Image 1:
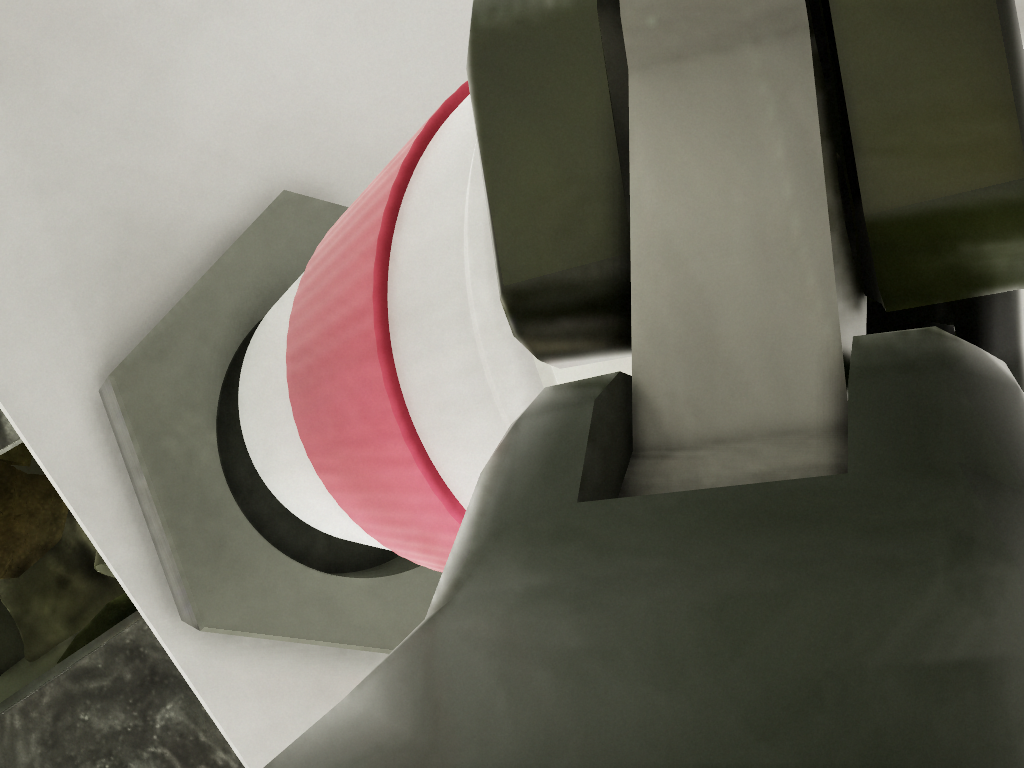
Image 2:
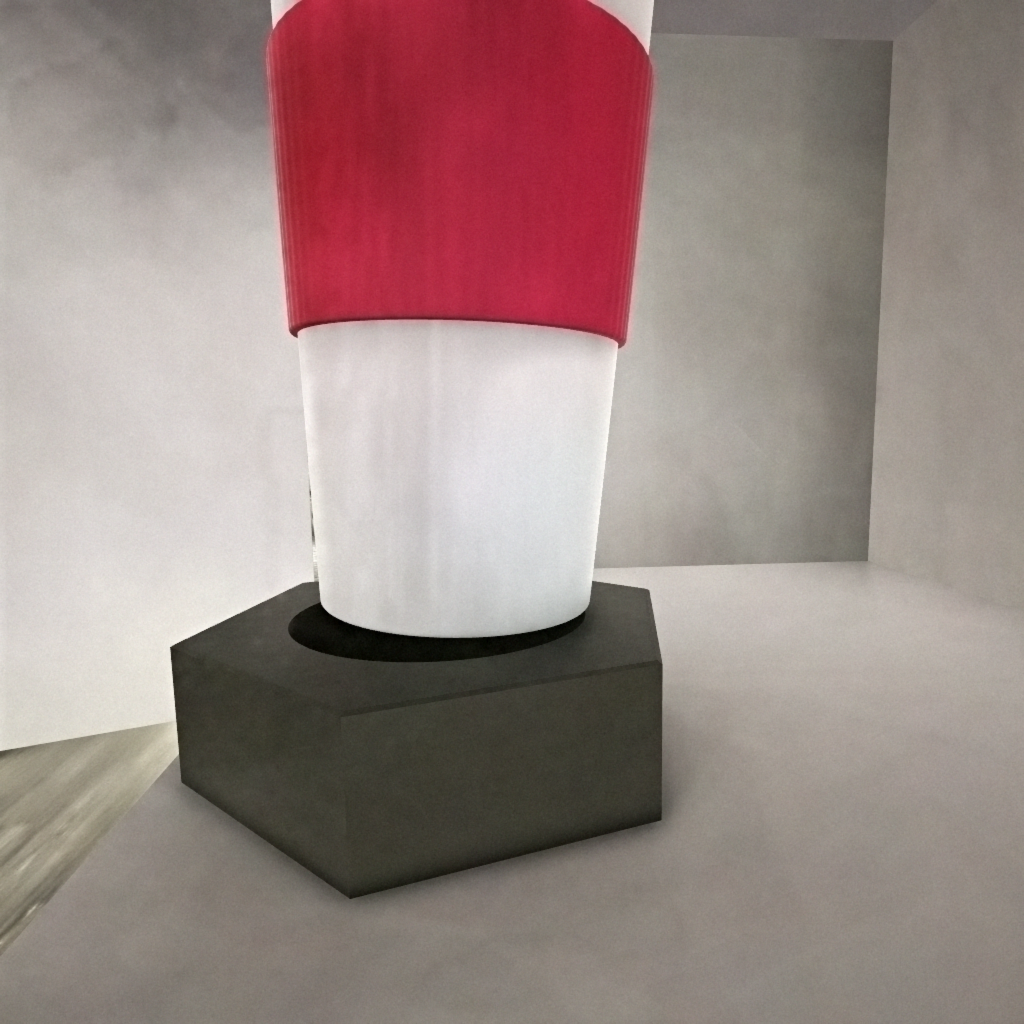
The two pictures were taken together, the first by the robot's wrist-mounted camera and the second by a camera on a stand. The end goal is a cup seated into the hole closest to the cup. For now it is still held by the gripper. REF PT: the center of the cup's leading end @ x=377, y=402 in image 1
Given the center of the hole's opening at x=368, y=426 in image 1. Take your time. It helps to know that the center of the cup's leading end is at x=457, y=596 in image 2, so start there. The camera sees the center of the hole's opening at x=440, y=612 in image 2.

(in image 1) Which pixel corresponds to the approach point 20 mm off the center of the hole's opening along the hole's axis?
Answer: x=393, y=420
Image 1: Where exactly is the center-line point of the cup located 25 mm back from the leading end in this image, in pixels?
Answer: x=415, y=390
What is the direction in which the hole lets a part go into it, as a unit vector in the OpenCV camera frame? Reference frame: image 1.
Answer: [-0.40, 0.11, 0.91]
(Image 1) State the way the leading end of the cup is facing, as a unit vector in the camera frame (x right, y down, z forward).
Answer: [-0.44, 0.12, 0.89]
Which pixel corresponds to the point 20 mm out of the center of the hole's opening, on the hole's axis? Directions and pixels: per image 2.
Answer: x=437, y=533
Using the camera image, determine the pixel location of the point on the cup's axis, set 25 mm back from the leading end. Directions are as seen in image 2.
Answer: x=458, y=500
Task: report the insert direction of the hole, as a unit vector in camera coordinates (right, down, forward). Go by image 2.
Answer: [0.02, 0.99, 0.12]
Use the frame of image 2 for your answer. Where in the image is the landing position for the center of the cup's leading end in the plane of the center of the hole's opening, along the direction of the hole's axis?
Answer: x=457, y=607
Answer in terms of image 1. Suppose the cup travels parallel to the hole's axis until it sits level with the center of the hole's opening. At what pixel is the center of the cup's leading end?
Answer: x=374, y=403
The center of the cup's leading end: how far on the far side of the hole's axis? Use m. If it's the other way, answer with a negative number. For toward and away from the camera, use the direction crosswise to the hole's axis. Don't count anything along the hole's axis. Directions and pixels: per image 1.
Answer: 0.0031
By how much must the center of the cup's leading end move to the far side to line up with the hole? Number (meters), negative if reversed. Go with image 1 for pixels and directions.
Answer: -0.0031
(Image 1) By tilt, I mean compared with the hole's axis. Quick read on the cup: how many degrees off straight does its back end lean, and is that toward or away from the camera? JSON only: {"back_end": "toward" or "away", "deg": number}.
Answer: {"back_end": "away", "deg": 3}
